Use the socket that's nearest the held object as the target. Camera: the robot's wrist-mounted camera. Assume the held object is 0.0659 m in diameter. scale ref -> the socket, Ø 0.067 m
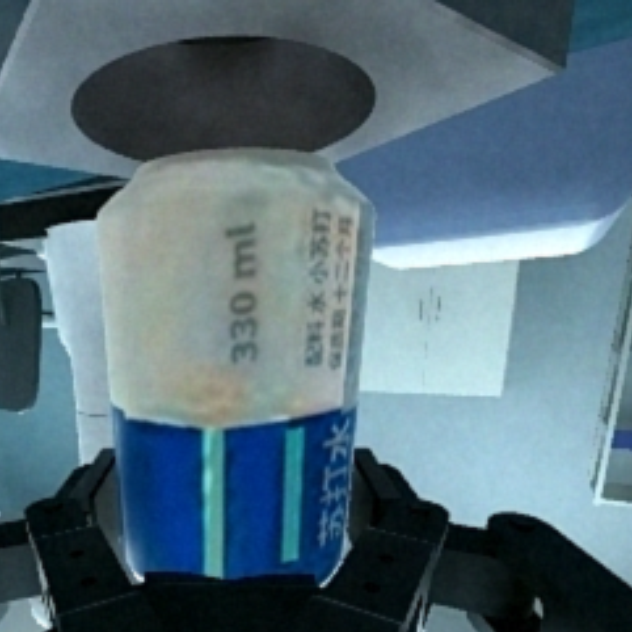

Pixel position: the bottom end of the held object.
[233, 172]
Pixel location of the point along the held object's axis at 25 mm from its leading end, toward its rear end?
[233, 285]
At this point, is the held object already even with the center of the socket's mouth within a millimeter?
no
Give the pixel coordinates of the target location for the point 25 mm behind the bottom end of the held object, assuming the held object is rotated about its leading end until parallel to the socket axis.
[233, 284]
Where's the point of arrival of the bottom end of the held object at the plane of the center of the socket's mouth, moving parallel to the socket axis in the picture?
[233, 122]
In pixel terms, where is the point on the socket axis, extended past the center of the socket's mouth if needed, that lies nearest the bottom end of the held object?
[221, 171]
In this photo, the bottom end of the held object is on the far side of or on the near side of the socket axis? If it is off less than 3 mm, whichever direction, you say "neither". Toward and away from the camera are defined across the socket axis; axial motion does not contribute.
neither
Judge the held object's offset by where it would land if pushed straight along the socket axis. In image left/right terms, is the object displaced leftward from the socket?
No
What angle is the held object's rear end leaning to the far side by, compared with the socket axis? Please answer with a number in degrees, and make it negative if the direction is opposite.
6
